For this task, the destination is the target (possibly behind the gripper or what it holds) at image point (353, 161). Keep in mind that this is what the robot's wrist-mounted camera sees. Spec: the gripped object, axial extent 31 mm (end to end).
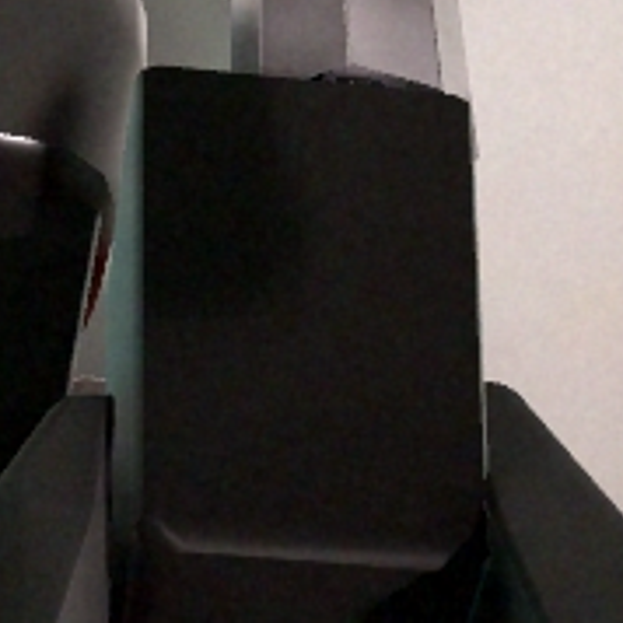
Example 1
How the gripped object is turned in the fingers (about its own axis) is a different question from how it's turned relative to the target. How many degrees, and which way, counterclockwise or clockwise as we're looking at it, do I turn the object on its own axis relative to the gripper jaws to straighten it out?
9 degrees counterclockwise

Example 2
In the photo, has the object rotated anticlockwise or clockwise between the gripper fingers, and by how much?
It has rotated 9° clockwise between the fingers.

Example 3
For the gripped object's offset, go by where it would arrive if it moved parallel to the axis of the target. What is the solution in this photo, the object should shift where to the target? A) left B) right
B
